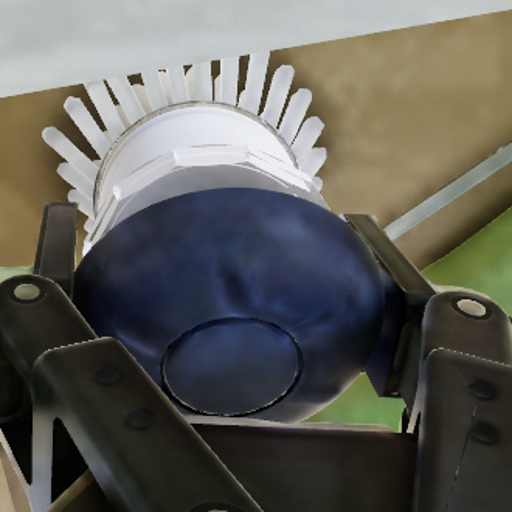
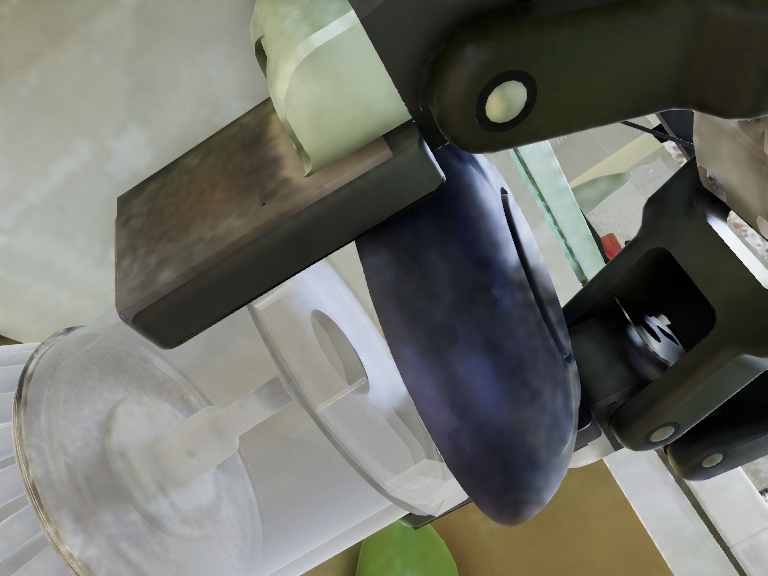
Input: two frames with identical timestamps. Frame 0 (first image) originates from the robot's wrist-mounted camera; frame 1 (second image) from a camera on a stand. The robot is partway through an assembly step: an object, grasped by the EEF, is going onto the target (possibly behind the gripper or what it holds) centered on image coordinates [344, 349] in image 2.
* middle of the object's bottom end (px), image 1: (219, 315)
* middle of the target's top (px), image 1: (211, 264)
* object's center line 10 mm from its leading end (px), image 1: (227, 354)
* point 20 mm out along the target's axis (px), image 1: (221, 312)
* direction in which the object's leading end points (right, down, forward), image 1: [0.02, -0.57, 0.82]
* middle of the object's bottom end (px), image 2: (441, 309)
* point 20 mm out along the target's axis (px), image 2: (459, 273)
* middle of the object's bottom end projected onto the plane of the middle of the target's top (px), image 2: (351, 367)
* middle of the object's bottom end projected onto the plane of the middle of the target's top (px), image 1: (212, 279)
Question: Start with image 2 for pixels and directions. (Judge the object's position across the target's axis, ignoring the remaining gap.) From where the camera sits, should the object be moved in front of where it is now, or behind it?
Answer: behind
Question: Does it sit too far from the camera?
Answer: No.
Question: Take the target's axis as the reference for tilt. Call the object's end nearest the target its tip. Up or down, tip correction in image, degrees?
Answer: Down 13°
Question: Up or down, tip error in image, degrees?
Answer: Up 13°
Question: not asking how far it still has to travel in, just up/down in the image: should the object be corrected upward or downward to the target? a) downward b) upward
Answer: b
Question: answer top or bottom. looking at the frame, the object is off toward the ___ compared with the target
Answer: bottom
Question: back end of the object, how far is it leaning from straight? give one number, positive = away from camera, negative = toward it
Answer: -7°
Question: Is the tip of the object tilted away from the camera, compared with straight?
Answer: Yes
